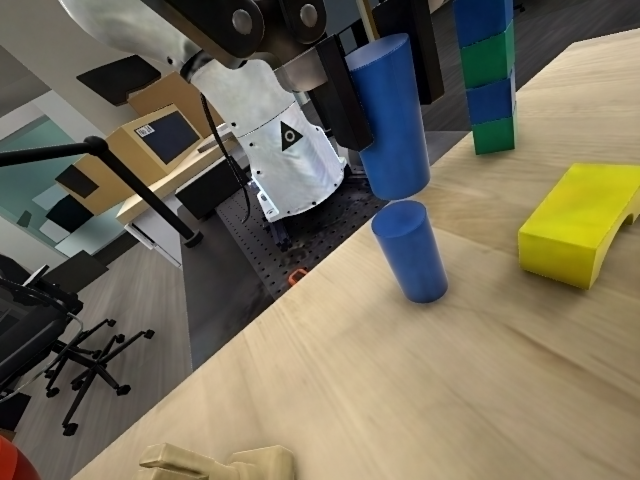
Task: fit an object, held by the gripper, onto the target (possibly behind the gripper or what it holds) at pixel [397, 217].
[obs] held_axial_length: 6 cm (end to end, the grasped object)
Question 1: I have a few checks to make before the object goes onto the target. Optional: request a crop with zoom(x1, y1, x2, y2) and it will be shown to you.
zoom(220, 0, 540, 320)
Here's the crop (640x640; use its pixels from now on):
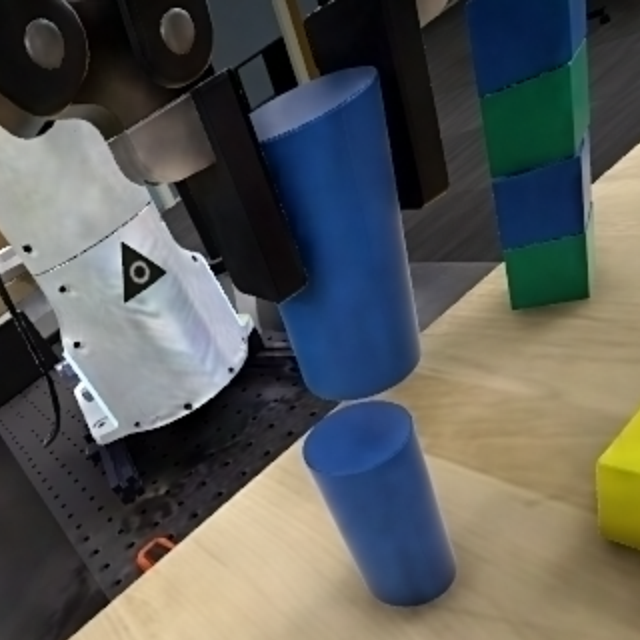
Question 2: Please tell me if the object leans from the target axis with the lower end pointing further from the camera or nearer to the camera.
further
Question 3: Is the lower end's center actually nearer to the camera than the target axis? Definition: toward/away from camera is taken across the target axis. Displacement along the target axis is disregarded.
no
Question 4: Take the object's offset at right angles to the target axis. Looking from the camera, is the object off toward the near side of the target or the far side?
Far side
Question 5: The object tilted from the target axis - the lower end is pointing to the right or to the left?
left
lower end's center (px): (360, 363)
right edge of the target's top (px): (411, 414)
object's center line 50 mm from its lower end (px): (308, 160)
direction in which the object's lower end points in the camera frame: [0.40, 0.65, 0.64]
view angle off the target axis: 53°
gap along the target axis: 14.7 mm
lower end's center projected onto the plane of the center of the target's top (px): (376, 407)
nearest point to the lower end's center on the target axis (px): (337, 391)
